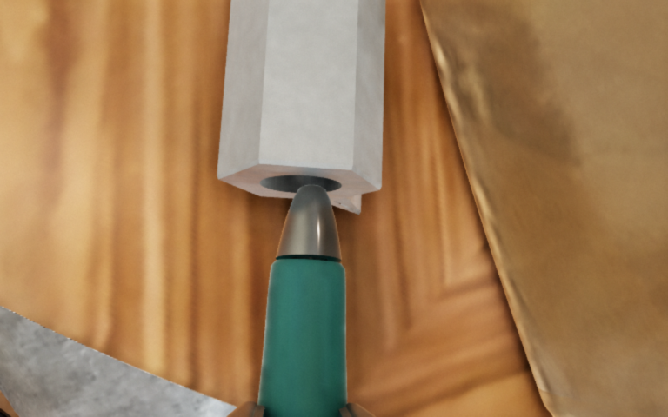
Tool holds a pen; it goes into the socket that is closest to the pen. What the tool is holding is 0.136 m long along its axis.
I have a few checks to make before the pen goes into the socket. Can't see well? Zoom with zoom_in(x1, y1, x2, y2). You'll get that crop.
zoom_in(100, 27, 490, 417)
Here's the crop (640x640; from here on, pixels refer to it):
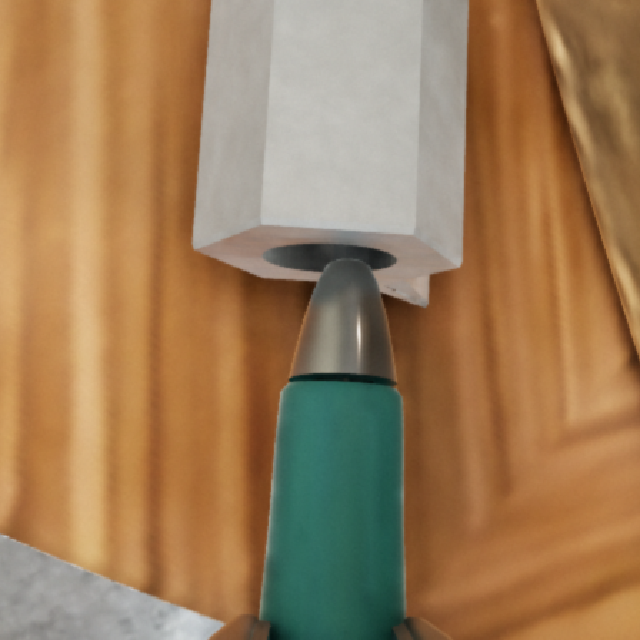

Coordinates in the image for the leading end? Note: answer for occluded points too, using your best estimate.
[348, 263]

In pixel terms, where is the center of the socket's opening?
[329, 259]

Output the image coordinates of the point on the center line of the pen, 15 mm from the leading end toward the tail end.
[340, 443]

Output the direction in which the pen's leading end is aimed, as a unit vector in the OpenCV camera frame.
[0.03, -0.97, 0.25]

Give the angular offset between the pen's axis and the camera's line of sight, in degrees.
73°

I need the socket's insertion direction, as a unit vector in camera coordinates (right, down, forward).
[0.04, -0.98, 0.19]

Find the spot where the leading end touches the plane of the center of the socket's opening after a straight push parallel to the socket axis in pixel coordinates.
[349, 248]

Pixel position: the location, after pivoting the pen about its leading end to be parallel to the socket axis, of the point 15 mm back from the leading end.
[340, 444]

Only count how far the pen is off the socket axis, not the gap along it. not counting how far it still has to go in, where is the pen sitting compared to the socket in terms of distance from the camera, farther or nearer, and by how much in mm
nearer, 4 mm

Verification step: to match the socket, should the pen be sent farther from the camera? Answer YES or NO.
YES

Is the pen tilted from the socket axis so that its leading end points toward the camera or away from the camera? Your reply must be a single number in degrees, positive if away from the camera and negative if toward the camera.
4

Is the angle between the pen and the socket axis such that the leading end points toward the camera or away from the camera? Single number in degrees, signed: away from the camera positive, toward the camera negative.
4

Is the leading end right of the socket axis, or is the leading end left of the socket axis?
Right
